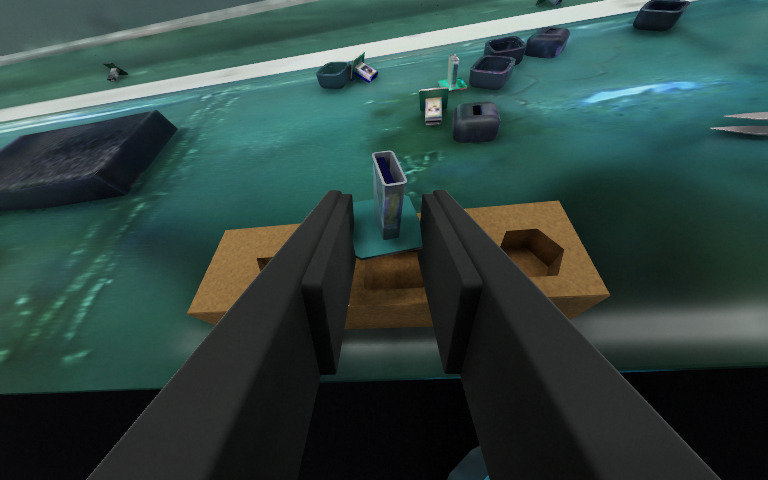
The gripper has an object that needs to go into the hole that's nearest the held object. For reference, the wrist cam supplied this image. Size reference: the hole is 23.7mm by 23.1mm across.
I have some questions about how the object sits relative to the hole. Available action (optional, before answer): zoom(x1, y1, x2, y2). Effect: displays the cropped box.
zoom(280, 100, 500, 320)
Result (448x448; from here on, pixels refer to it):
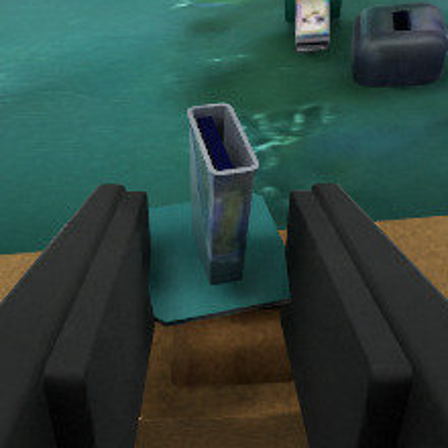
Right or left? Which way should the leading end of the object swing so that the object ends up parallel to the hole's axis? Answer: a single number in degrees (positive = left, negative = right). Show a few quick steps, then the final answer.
Leading end at [213, 260]
20 mm back along its center line: [217, 156]
If it were straight, that would be at [190, 163]
The difference has a component of 28.5 px right
At about 8.1 px/mm, that's 28.5 / 8.1 = 3.5 mm
Its back end leans asin(3.5 / 20) = 10° that way, so its leading end points left
=> -10
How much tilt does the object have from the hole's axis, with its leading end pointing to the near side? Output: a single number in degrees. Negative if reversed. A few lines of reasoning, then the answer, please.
If it were straight, the object would be seen about 38° from end-on
It's seen about 40° from end-on
Its back end leans 40 - 38 = 2° to the far side, so its leading end points to the near side
=> +2
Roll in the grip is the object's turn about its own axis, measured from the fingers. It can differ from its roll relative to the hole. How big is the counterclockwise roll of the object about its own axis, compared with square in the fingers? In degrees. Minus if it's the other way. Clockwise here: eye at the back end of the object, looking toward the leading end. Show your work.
Across its leading end, its midline runs from [143, 273] to [279, 249]
Square in the fingers, that would run from [143, 260] to [282, 261]
So it's rolled about 14° counterclockwise
=> +14
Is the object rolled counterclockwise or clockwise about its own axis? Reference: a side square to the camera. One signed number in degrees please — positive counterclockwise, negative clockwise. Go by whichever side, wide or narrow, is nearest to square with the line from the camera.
+16
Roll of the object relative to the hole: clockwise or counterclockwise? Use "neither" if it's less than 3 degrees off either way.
counterclockwise
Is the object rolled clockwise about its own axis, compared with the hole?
no
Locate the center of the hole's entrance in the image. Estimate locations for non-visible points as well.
[232, 327]
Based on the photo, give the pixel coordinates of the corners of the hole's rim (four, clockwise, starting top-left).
[176, 281], [287, 272], [298, 381], [170, 388]
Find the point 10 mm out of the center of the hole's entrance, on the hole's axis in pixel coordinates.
[226, 299]
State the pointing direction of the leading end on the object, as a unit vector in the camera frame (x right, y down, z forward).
[-0.02, 0.61, 0.79]
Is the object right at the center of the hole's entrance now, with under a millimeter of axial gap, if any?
no
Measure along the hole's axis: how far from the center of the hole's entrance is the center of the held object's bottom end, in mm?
21.8 mm
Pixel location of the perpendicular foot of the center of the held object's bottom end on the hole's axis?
[217, 259]
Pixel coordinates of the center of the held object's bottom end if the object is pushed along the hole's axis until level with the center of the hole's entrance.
[229, 328]
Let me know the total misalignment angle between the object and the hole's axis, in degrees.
10
